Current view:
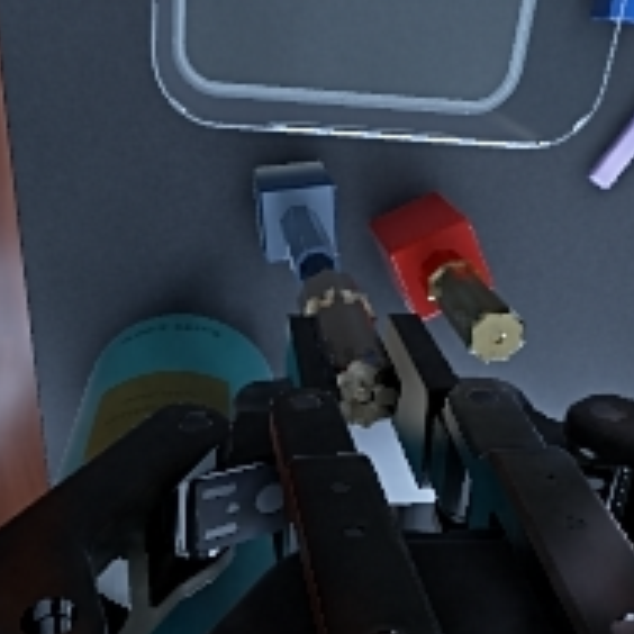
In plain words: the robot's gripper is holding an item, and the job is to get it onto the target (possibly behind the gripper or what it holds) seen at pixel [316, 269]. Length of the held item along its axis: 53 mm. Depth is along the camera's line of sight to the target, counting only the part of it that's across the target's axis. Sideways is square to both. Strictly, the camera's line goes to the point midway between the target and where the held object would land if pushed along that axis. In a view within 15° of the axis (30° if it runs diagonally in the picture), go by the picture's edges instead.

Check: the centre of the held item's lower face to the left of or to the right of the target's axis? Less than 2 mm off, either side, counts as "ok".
ok

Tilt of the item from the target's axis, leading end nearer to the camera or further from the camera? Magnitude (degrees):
nearer, 2°

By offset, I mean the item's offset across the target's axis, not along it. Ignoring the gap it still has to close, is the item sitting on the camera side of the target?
No

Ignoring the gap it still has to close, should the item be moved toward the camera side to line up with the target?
Yes
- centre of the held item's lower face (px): (329, 298)
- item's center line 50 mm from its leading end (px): (361, 388)

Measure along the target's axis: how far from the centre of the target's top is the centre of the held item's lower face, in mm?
Unclear from this far: probably 12 to 35 mm. A closer look would help.
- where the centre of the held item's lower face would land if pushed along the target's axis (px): (321, 279)
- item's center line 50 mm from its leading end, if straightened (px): (361, 382)
